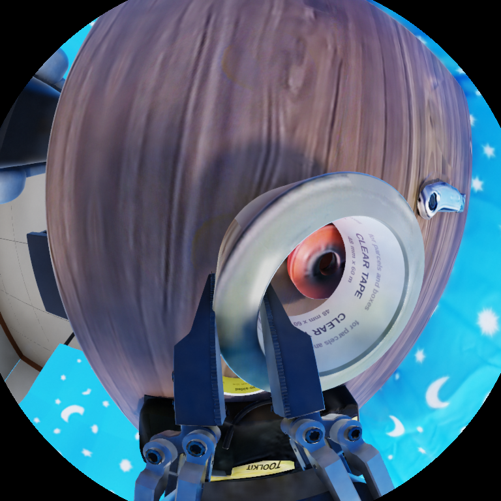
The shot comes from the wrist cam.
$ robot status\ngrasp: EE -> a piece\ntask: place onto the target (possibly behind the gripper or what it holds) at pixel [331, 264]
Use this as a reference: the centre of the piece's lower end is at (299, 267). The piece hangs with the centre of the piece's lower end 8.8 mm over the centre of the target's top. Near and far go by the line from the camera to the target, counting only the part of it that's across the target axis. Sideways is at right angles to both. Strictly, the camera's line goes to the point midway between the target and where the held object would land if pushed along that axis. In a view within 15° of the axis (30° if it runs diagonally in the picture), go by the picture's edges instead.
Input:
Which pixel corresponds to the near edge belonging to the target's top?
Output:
(305, 239)
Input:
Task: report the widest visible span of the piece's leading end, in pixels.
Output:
154
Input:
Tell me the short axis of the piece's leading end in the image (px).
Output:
137
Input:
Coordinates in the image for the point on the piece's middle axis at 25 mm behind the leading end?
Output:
(313, 280)
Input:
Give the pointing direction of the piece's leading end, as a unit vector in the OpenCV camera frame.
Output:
[-0.13, -0.23, 0.97]
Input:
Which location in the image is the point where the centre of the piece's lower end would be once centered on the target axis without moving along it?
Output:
(336, 269)
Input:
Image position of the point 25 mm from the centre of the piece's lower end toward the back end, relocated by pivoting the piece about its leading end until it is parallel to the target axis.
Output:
(313, 283)
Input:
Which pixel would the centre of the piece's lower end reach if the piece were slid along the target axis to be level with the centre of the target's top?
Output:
(295, 262)
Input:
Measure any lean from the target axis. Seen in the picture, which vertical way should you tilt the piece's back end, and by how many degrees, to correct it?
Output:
Down, 4°
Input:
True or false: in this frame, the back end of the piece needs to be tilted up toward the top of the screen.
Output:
False
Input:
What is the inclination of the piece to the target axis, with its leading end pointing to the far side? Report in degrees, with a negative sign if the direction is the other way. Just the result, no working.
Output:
4
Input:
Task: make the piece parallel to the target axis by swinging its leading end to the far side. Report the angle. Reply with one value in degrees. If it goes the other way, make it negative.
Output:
-4
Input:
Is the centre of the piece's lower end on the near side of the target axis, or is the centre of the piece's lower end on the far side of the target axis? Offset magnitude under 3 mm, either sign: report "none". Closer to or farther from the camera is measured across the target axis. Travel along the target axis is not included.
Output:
near side
